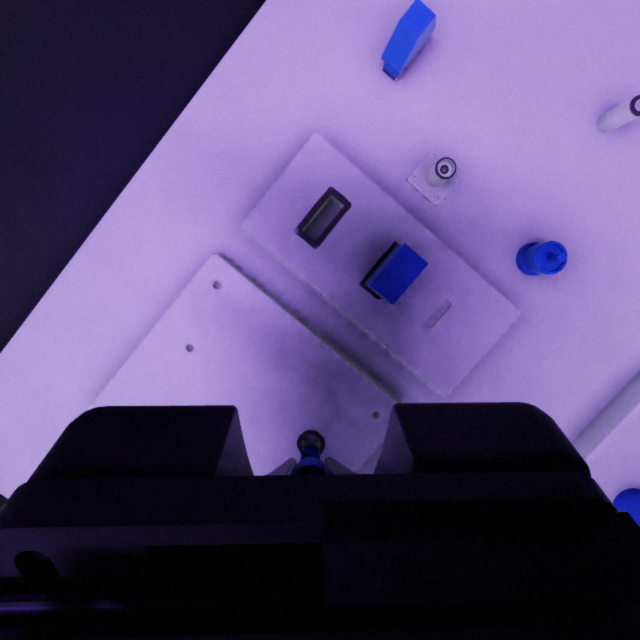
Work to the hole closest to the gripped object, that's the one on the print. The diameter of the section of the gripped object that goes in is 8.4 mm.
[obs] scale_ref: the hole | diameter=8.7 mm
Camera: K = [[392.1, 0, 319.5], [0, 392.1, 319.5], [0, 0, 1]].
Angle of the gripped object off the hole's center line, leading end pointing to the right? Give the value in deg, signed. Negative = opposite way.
-1.3
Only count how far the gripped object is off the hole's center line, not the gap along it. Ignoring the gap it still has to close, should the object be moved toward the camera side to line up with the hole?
Yes
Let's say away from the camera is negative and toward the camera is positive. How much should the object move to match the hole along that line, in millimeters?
+3 mm
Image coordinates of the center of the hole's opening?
x=311, y=443
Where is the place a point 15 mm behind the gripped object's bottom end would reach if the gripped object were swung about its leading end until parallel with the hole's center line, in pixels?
x=309, y=469
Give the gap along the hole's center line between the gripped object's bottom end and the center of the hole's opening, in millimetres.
3
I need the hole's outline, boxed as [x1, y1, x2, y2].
[301, 434, 320, 453]
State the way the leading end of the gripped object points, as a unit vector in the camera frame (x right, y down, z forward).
[-0.03, -0.05, 1.00]
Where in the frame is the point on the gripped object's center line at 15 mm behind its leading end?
x=310, y=466
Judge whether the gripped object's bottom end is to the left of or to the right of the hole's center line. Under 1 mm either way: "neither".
neither
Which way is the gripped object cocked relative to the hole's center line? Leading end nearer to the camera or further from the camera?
Further
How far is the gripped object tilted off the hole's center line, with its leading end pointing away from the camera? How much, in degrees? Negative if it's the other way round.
4.1
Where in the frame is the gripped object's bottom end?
x=310, y=452
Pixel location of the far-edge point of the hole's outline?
x=310, y=453
